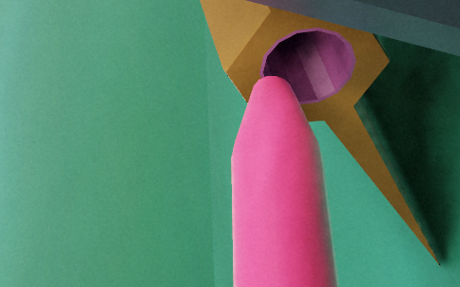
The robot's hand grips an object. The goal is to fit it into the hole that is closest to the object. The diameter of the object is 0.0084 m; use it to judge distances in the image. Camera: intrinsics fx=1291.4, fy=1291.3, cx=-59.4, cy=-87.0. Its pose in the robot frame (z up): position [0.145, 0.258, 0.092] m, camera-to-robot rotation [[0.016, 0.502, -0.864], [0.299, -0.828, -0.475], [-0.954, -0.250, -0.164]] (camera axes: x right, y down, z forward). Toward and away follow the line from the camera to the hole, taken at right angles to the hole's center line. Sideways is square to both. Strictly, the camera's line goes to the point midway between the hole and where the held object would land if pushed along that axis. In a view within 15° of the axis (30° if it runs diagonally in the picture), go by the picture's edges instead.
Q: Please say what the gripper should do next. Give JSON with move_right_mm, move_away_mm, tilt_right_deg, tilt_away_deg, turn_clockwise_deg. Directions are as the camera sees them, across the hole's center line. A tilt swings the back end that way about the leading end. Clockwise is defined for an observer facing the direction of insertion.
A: {"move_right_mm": 4.3, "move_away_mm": 2.9, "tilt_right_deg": 9, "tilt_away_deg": 9, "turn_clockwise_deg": 0}

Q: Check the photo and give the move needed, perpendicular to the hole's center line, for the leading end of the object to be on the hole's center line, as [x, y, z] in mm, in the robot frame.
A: [0.0, 0.8, -5.1]

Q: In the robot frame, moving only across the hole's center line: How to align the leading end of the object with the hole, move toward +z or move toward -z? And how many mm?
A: 5 mm -z

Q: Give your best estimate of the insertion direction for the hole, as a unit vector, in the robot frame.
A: [-1.00, 0.00, 0.00]

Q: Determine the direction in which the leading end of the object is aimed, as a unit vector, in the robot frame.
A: [-0.98, -0.02, -0.22]

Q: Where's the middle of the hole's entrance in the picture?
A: (307, 66)

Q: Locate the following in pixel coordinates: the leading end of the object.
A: (272, 92)

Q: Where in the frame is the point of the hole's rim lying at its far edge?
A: (320, 98)

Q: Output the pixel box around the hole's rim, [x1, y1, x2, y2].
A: [263, 31, 351, 101]

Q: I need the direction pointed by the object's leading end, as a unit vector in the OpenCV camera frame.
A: [0.19, -0.42, 0.89]

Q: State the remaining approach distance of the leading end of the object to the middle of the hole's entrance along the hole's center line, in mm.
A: 5 mm

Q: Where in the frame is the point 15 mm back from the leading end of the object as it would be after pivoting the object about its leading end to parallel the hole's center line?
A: (311, 193)

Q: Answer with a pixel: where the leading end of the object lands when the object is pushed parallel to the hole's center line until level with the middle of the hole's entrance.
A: (260, 61)
